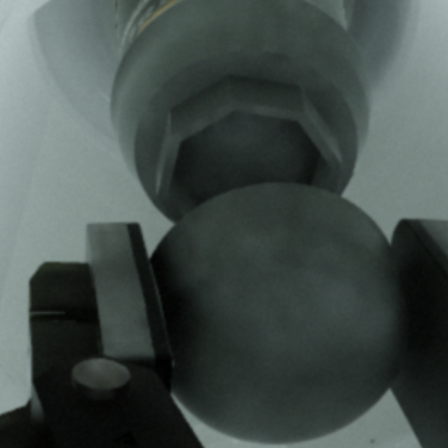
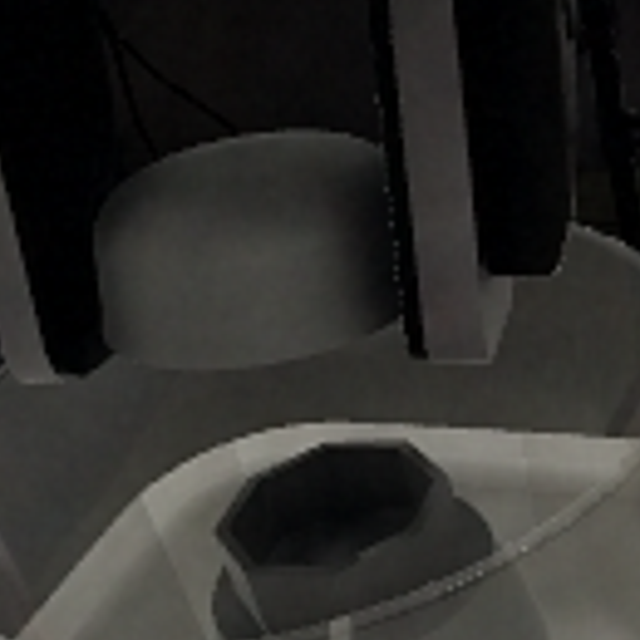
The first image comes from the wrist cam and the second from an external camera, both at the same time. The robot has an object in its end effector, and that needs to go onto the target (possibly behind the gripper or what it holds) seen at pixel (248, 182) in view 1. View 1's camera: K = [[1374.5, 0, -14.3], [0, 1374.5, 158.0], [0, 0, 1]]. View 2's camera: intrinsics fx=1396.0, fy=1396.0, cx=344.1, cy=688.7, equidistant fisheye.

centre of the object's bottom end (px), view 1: (268, 298)
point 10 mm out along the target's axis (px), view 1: (253, 220)
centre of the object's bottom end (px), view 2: (265, 294)
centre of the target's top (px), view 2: (329, 503)
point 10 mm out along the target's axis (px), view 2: (303, 423)
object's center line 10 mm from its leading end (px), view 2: (247, 194)
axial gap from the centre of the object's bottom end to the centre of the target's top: 25 mm
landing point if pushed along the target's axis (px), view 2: (335, 512)
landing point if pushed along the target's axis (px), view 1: (255, 193)
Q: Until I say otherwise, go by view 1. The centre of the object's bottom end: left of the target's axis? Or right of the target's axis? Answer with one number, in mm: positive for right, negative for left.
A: +1
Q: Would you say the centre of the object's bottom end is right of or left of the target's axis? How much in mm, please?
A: right, 1 mm
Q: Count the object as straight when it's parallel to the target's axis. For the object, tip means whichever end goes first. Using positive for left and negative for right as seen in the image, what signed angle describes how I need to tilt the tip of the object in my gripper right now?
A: -6°
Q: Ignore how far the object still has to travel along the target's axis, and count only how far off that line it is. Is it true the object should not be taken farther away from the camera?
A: Yes
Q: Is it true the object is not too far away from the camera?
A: No
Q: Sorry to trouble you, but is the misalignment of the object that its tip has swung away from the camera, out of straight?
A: Yes
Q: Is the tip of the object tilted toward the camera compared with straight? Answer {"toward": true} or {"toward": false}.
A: {"toward": false}
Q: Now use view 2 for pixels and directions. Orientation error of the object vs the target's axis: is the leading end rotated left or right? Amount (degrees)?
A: left, 7°
